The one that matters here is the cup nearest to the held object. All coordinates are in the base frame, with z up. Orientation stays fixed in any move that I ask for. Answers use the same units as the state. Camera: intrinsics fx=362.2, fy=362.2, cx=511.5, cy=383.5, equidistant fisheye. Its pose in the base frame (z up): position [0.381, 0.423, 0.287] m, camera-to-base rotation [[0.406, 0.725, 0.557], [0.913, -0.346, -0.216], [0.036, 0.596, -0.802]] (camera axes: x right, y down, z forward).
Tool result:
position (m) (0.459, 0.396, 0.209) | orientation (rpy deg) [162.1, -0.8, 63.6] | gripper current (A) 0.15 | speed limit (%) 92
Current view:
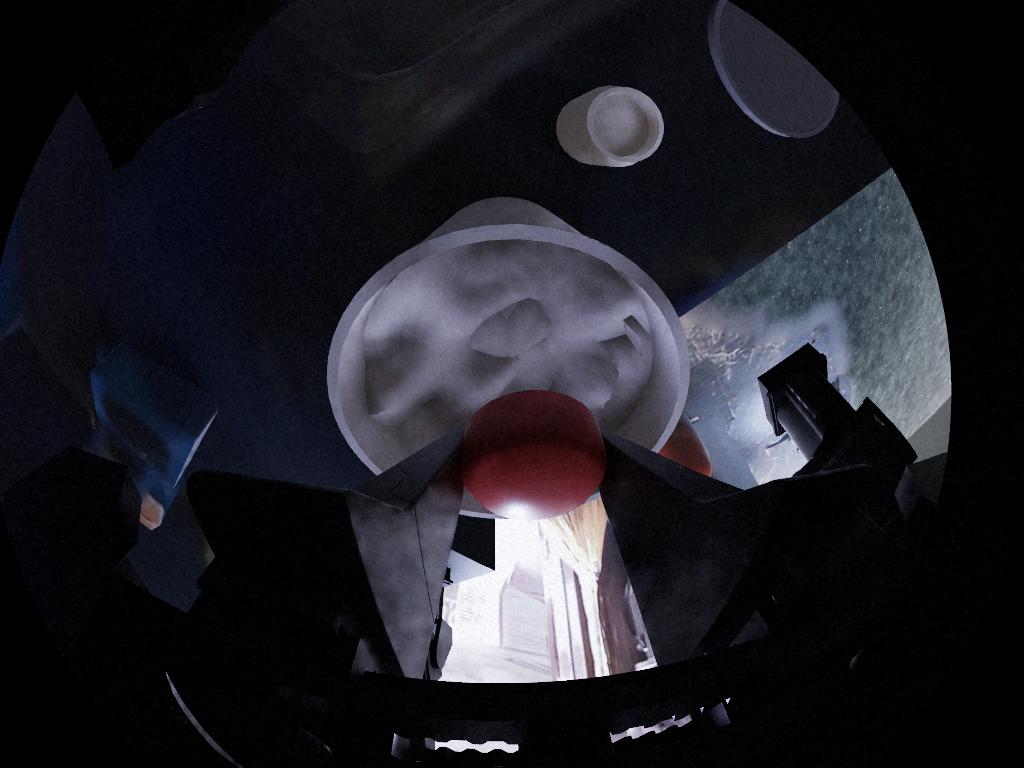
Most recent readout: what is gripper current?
0.15 A

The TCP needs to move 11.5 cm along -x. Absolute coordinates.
(0.344, 0.396, 0.209)
